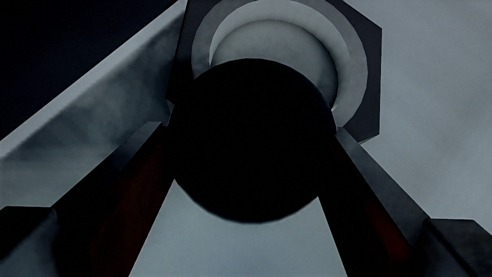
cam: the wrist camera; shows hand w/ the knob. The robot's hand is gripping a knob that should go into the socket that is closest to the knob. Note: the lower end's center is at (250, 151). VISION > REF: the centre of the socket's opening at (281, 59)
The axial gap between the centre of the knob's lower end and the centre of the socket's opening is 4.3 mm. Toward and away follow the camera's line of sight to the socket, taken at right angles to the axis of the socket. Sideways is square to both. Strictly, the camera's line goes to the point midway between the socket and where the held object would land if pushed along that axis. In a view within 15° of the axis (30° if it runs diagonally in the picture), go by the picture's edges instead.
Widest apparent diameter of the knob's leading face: 146 px
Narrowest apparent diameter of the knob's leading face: 141 px
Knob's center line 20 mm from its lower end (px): (252, 130)
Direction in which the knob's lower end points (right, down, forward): [0.00, 0.29, 0.96]
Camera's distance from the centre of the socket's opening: 11.4 cm
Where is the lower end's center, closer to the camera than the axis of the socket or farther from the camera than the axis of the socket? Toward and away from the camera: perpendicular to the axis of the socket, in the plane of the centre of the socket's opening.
Closer
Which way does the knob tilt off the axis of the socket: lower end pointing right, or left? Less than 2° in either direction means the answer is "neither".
Right
